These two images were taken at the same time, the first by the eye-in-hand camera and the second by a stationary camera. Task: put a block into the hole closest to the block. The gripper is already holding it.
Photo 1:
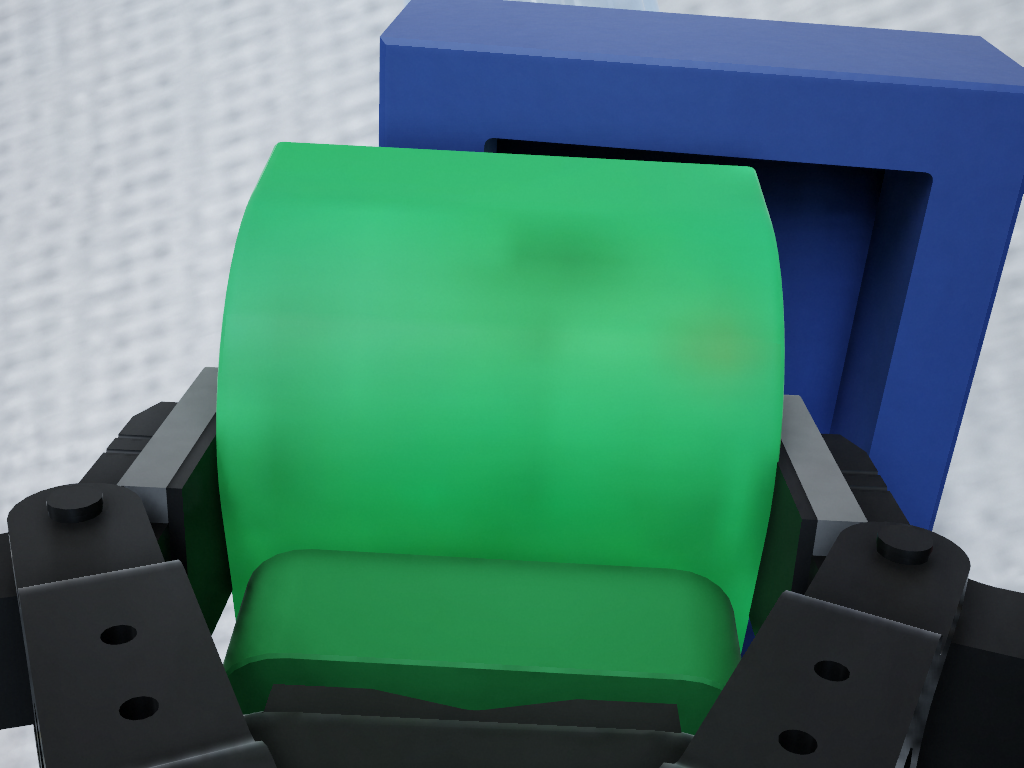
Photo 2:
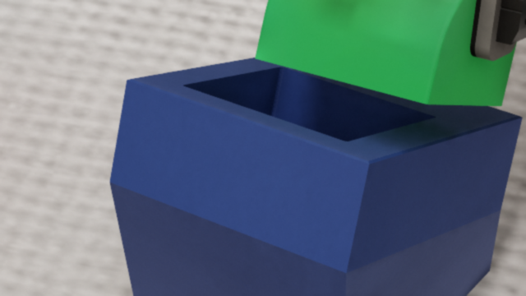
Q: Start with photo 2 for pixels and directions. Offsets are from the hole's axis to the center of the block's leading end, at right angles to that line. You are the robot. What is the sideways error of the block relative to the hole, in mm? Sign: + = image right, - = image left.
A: +21 mm
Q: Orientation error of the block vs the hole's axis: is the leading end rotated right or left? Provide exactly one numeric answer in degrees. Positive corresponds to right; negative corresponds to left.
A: -1
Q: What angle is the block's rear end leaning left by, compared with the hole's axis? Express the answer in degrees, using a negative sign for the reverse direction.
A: -1
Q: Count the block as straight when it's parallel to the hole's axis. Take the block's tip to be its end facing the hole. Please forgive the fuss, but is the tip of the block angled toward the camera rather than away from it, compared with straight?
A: Yes
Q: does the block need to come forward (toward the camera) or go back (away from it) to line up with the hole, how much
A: back, 16 mm
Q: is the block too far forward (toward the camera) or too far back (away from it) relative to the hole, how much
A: too far forward, 16 mm
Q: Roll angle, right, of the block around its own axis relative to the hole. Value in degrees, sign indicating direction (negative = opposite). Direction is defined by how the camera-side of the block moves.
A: 1
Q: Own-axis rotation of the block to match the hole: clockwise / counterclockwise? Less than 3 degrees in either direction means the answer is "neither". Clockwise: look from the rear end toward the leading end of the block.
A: neither
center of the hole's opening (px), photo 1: [679, 356]
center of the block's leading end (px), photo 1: [505, 355]
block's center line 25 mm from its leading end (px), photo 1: [498, 465]
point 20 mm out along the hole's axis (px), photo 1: [687, 418]
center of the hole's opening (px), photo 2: [311, 101]
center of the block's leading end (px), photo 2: [381, 82]
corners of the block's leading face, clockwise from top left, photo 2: [253, 58], [341, 64], [502, 106], [427, 104]
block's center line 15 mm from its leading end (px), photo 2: [391, 37]
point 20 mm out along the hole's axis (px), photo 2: [323, 44]
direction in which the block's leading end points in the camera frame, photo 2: [-0.21, 0.97, 0.13]
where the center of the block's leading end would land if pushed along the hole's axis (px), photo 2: [372, 125]
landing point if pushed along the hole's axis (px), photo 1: [513, 313]
